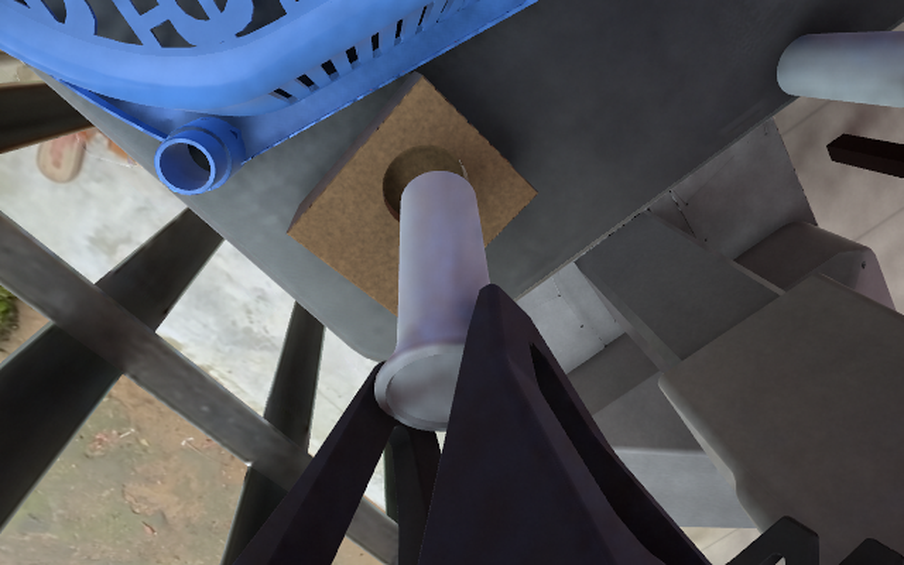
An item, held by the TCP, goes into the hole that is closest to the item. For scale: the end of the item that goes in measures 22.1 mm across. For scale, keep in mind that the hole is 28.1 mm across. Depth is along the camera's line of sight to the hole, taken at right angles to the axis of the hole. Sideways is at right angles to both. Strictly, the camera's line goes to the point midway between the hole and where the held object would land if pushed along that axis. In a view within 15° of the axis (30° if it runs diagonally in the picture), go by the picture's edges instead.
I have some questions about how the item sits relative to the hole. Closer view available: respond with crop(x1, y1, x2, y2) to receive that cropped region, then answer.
crop(220, 40, 670, 490)
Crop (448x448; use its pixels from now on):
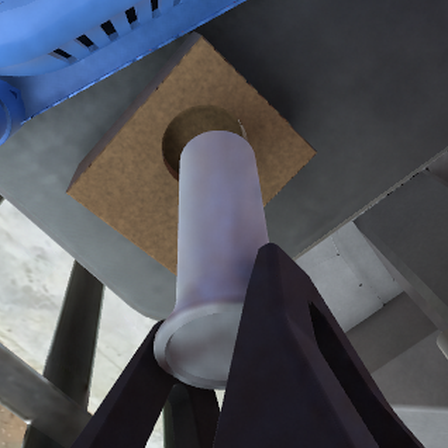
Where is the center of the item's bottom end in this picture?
(217, 161)
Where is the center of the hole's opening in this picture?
(205, 149)
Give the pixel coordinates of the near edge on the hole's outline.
(188, 108)
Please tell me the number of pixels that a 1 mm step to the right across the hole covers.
3.1
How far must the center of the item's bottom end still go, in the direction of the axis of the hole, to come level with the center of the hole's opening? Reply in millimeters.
Can't tell exactly from nearly end-on: about 13 to 31 mm. A side view would settle it.
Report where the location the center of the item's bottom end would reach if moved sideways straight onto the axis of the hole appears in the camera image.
(211, 163)
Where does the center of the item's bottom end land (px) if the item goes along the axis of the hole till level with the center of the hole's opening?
(211, 147)
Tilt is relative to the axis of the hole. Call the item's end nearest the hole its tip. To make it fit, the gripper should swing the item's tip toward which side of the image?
Left
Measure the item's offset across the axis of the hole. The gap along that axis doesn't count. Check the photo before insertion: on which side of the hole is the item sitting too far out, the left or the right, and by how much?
The right, 2 mm
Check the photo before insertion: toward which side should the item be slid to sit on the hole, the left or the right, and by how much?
The left, 2 mm
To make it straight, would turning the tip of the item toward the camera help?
No
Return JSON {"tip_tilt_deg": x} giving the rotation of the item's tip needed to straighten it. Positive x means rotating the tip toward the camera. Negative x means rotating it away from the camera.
{"tip_tilt_deg": -18}
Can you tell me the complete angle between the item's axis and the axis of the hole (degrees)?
21
